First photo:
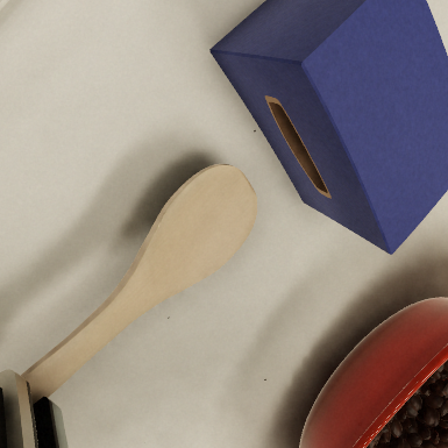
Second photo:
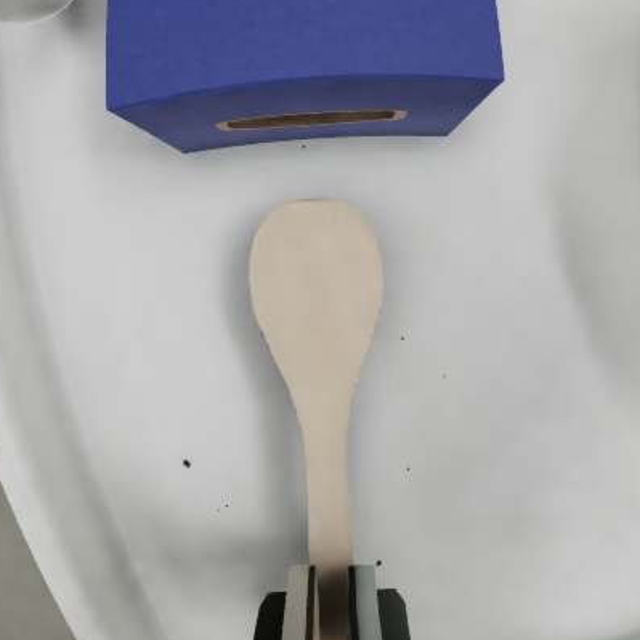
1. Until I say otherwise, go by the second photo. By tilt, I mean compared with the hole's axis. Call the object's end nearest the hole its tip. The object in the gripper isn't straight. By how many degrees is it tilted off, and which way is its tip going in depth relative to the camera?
7.4°, tip away from the camera
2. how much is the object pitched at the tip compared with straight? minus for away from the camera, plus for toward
-7.4°
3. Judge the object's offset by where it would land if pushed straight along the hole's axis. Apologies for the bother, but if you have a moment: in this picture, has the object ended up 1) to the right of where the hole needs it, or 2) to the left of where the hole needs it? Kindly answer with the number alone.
2
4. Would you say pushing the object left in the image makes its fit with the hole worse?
Yes
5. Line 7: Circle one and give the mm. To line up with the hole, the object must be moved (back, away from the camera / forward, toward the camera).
Forward, toward the camera, 4.6 mm
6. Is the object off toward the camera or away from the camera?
away from the camera
